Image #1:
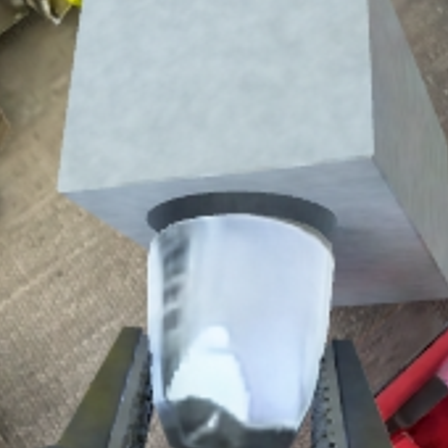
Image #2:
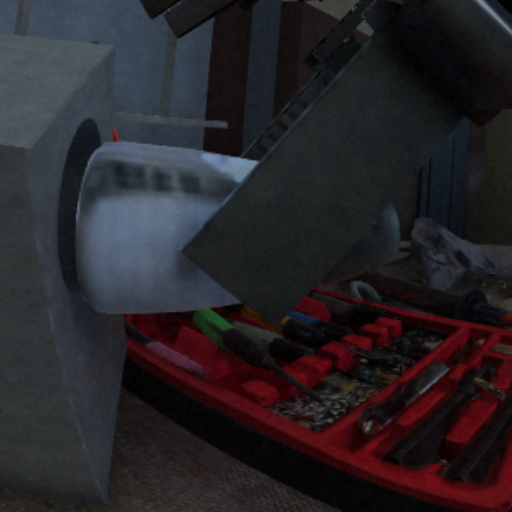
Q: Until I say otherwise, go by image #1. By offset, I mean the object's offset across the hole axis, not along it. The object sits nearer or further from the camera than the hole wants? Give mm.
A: Further, 4.4 mm.
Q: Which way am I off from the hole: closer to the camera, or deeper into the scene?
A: Deeper into the scene.
